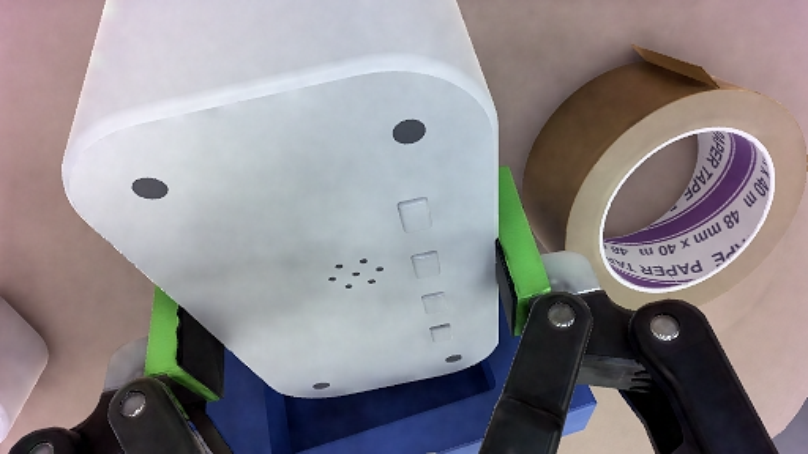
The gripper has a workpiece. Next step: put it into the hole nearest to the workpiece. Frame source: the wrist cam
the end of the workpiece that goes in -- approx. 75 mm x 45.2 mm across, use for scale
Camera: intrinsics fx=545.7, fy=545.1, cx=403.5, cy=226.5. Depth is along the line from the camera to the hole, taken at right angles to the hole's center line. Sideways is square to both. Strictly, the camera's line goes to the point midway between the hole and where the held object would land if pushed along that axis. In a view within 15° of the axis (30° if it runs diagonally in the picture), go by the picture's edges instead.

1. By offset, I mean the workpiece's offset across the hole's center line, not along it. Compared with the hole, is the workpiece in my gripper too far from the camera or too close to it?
It's too far from the camera.

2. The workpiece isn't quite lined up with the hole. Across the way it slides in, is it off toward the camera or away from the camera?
away

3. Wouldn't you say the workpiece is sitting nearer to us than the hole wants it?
No

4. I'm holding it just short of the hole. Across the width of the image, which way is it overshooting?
To the right.

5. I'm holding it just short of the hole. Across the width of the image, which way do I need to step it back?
To the left.

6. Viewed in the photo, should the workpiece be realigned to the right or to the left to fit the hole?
Left

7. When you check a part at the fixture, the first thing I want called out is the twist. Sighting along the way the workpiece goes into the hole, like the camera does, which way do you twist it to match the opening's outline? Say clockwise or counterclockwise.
counterclockwise
